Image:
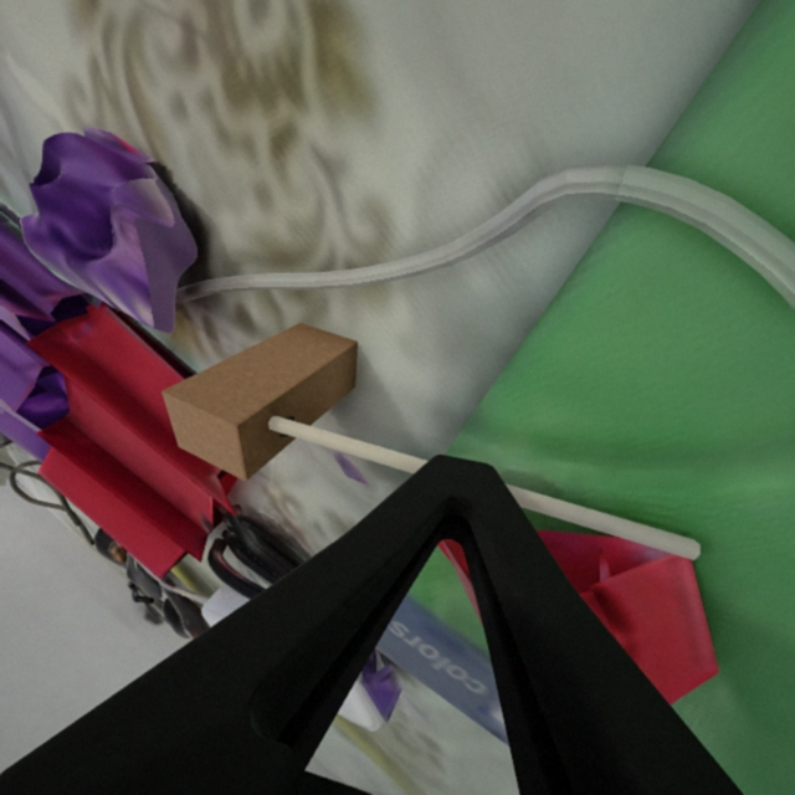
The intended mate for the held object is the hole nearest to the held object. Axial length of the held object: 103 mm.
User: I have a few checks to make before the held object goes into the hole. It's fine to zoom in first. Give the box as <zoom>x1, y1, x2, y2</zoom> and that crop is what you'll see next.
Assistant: <zoom>190, 340, 370, 520</zoom>
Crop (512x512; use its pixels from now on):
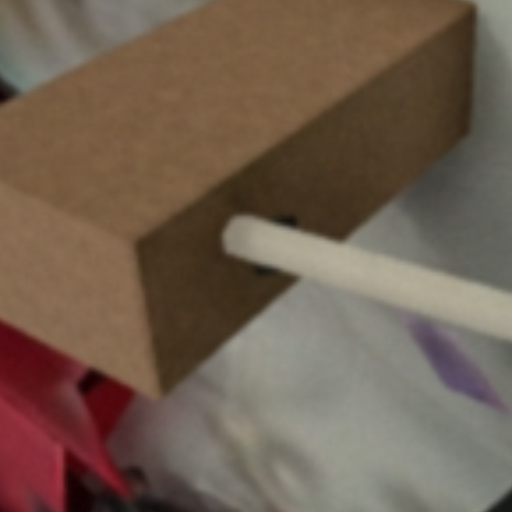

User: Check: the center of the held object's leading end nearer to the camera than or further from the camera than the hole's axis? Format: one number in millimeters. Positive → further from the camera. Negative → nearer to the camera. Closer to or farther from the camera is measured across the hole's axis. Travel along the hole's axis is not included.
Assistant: -9.2

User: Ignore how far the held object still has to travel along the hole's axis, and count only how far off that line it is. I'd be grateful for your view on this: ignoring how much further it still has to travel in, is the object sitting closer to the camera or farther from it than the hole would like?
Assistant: closer

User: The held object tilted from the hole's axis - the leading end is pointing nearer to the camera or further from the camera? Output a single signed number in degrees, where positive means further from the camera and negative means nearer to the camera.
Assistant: -2.0

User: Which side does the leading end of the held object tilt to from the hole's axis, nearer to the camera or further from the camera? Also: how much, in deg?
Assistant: 2.0° nearer

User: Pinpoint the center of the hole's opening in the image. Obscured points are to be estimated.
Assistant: (276,245)

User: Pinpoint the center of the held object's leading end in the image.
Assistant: (233,232)

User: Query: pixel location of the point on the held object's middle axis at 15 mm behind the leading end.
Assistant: (368,273)

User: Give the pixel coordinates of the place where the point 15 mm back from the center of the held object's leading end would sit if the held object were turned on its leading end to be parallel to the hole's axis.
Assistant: (359,288)

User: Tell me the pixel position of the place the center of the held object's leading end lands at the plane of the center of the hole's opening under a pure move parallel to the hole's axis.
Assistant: (228,230)

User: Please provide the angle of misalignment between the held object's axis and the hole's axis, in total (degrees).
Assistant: 6.4
